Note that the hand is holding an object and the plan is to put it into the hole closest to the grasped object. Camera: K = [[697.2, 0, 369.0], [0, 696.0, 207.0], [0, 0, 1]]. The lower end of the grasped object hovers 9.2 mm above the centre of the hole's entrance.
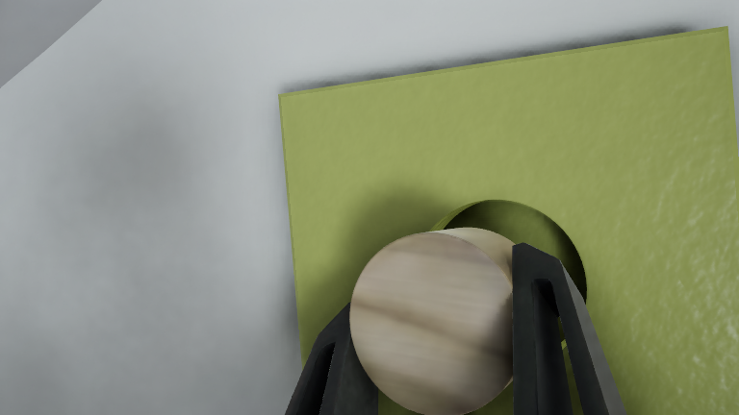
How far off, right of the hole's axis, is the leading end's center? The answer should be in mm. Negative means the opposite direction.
-3.4
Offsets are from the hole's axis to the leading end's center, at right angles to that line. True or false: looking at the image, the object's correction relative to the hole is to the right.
True
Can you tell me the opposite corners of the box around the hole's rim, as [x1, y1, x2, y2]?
[412, 200, 586, 373]
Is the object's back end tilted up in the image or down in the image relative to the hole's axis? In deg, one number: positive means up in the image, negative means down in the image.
1
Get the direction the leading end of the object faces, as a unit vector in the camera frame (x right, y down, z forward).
[0.43, -0.02, 0.90]
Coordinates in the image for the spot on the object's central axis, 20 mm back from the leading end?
x=434, y=323
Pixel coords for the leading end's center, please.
x=469, y=306
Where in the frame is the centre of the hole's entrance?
x=495, y=286
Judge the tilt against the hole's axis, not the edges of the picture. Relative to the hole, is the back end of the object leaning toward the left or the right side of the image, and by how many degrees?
Toward the left side, 5 degrees
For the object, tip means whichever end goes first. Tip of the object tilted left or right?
Right
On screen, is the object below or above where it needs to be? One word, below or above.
below
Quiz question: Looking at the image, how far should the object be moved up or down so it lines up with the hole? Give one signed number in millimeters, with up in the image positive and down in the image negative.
+2.7 mm
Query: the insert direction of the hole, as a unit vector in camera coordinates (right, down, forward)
[0.36, -0.04, 0.93]
